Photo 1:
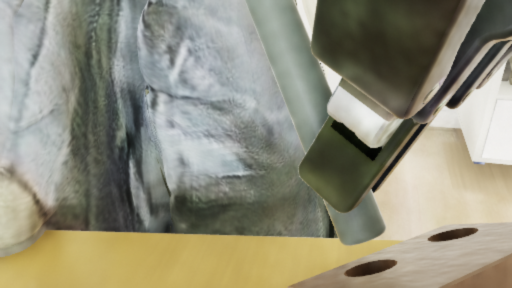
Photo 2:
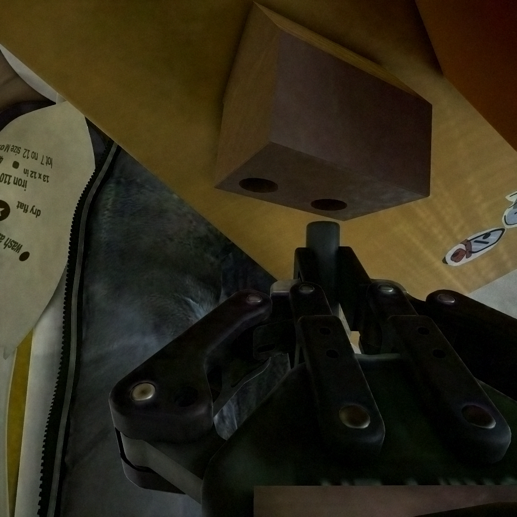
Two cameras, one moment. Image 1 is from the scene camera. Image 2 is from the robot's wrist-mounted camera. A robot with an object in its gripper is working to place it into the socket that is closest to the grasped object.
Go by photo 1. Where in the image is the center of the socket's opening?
(370, 267)
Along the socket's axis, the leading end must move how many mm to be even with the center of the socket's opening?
9 mm
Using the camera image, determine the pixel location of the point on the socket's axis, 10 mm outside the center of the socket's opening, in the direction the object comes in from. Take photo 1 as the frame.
(361, 237)
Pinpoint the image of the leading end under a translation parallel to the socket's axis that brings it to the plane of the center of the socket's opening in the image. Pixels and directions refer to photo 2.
(324, 204)
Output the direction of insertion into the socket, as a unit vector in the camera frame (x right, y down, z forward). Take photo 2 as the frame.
[0.10, -0.98, 0.16]
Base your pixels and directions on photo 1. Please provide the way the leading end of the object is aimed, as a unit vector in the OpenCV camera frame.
[0.36, 0.93, -0.10]
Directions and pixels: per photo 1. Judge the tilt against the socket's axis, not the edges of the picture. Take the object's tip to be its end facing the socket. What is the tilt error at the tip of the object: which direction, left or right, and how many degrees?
Right, 5°
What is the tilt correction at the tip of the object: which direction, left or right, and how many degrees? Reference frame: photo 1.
Left, 5°
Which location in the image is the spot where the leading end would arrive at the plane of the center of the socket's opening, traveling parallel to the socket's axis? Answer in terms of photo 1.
(373, 266)
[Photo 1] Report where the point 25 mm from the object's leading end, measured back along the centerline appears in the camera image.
(336, 167)
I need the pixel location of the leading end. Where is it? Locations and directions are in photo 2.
(323, 223)
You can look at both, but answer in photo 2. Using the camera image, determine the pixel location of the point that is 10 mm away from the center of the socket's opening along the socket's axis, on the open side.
(327, 225)
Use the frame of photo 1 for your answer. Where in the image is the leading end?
(364, 238)
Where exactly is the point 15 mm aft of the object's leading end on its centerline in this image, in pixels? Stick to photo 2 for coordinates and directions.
(322, 255)
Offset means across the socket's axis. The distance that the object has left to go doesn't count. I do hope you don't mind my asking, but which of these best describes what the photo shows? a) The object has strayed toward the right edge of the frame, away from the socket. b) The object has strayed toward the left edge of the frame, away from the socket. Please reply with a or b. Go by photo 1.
a
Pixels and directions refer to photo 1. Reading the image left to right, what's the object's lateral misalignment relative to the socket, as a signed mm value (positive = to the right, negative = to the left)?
+1 mm
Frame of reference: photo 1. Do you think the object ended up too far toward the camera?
No
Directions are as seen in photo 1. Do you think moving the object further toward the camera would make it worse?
No
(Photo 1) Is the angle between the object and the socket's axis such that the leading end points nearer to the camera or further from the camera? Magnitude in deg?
2 deg further
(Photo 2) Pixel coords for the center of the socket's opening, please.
(328, 205)
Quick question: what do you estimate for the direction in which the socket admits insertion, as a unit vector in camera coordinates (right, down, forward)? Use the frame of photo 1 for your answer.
[0.27, 0.96, -0.11]
